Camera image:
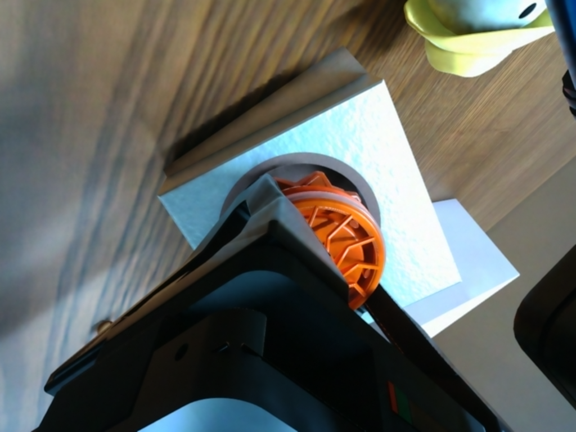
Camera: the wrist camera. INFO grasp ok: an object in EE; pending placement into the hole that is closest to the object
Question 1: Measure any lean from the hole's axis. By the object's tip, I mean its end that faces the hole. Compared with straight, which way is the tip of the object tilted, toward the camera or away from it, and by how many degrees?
Toward the camera, 4°
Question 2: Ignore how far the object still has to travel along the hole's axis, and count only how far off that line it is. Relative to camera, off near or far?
Near
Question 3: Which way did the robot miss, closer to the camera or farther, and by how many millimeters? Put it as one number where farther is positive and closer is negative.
-2.8 mm
